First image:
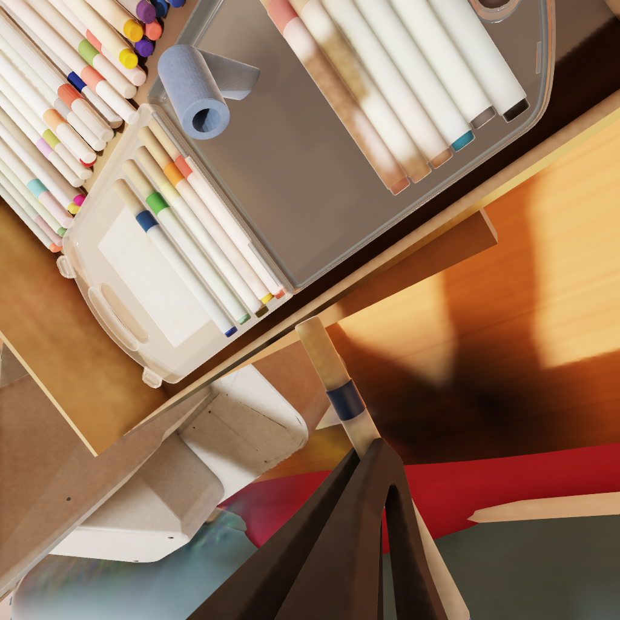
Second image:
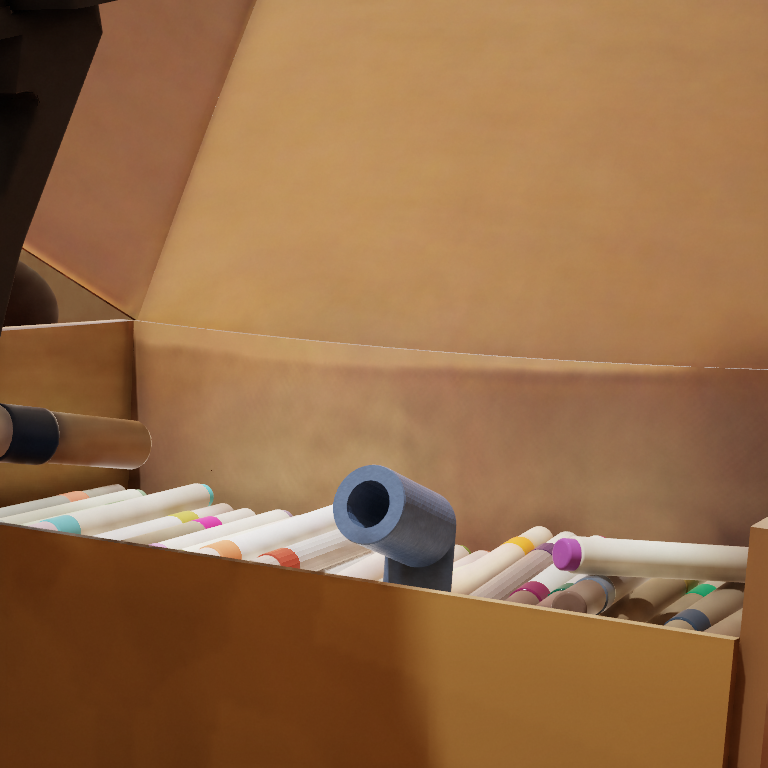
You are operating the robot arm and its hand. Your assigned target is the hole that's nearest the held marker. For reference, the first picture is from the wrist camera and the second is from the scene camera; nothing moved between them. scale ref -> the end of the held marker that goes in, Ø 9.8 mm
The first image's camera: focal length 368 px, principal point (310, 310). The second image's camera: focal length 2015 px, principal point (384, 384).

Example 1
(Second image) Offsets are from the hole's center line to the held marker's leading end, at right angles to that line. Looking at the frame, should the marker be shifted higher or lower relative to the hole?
Higher

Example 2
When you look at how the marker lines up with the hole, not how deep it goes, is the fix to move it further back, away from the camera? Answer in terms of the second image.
No

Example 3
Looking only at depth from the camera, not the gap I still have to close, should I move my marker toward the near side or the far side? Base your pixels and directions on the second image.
Toward the near side.

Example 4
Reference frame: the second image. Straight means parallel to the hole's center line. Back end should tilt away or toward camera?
toward

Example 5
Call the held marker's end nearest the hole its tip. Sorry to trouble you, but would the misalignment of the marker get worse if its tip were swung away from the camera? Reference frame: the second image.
No

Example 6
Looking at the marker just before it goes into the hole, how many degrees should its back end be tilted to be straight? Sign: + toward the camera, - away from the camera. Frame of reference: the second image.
+4°

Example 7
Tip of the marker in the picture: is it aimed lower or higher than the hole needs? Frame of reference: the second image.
higher

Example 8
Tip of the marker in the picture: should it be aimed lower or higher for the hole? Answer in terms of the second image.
lower
